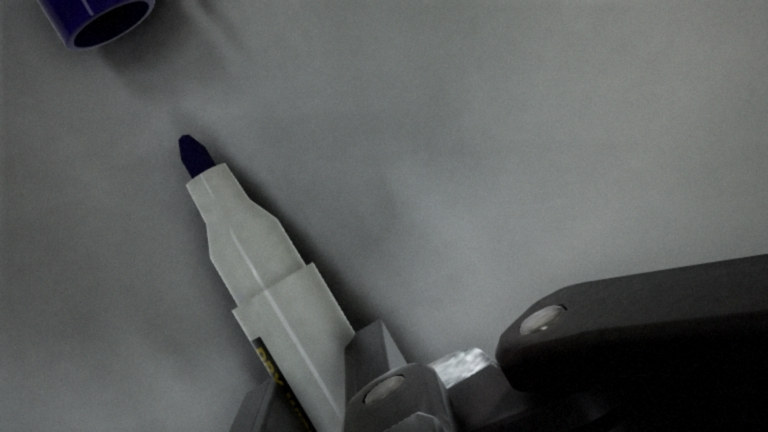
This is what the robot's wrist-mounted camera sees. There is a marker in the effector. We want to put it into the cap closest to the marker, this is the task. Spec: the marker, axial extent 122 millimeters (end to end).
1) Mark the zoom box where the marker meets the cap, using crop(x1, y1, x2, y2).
crop(0, 0, 330, 330)
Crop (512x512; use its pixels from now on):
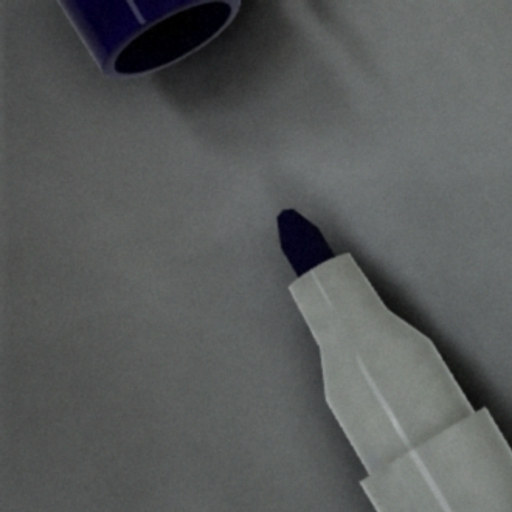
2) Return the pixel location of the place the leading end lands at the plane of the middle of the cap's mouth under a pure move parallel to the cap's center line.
(177, 43)
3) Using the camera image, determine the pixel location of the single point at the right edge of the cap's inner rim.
(230, 6)
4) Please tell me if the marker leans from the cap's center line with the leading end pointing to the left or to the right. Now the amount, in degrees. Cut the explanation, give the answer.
right, 1.2°
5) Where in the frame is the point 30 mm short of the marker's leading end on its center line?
(430, 456)
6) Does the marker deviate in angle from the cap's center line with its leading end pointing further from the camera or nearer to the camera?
further
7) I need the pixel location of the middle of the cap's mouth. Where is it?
(173, 38)
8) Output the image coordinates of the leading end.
(282, 209)
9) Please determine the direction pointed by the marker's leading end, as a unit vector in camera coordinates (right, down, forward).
[-0.52, -0.86, 0.01]
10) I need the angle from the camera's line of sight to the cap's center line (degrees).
72.8°
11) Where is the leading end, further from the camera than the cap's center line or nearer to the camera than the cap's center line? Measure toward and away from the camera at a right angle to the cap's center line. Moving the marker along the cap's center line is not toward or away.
further
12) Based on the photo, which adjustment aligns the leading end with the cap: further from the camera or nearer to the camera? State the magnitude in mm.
nearer, 2.1 mm
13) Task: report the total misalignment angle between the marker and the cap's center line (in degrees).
3.7°
